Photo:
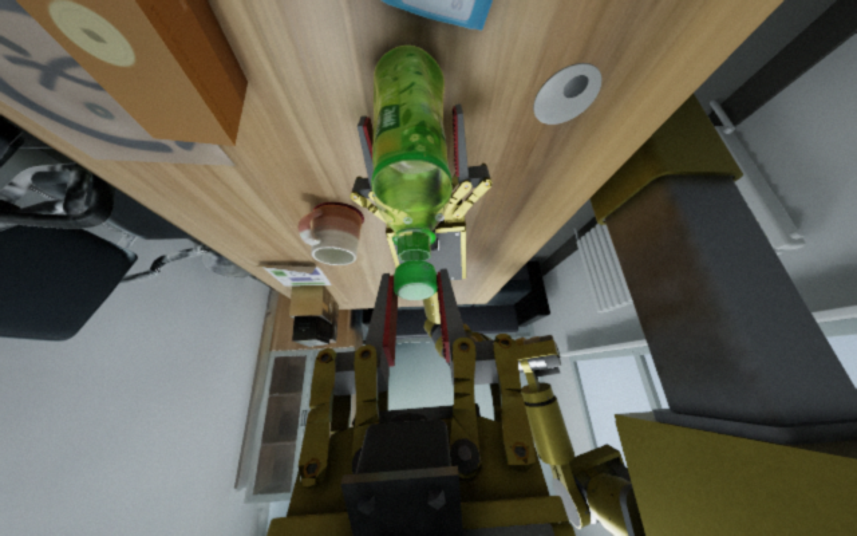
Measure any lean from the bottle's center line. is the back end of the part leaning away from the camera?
no
